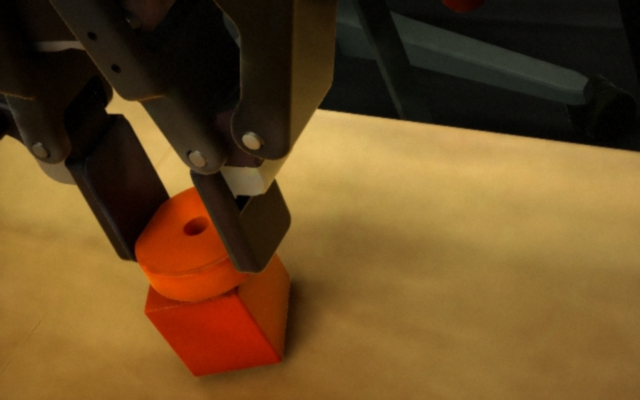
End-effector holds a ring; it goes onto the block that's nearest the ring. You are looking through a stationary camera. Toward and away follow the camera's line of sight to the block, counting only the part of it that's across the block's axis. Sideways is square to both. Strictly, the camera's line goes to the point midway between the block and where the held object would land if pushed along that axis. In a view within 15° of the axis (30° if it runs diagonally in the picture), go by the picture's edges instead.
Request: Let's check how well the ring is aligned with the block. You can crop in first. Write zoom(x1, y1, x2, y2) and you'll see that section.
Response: zoom(70, 120, 330, 380)
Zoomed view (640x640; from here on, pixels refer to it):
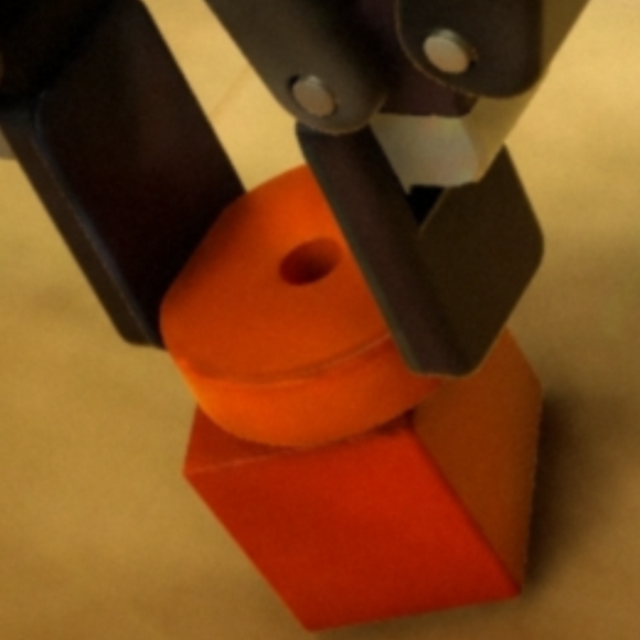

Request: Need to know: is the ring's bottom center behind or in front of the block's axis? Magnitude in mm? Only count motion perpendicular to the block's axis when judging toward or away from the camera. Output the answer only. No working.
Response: 3.6 mm in front

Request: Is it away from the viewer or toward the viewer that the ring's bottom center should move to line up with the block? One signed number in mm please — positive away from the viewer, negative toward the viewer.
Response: 3.6

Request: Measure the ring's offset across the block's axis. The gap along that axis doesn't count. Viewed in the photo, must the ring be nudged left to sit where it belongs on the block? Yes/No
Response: Yes

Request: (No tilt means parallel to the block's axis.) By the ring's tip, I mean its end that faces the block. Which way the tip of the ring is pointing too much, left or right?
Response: It points too much to the left.

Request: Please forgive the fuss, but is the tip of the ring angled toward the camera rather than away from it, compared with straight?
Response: Yes

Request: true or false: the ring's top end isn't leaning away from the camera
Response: false
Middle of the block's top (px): (311, 338)
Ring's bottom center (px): (347, 325)
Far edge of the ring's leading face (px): (291, 243)
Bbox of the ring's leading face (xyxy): [193, 210, 502, 448]
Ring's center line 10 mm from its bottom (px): (313, 262)
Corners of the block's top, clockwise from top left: (221, 255), (440, 207), (410, 429), (176, 475)
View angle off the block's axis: 49°
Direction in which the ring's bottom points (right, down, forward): [0.31, 0.72, 0.62]
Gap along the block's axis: 1.8 mm
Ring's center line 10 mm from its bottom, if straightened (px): (309, 267)
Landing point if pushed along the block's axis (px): (353, 335)
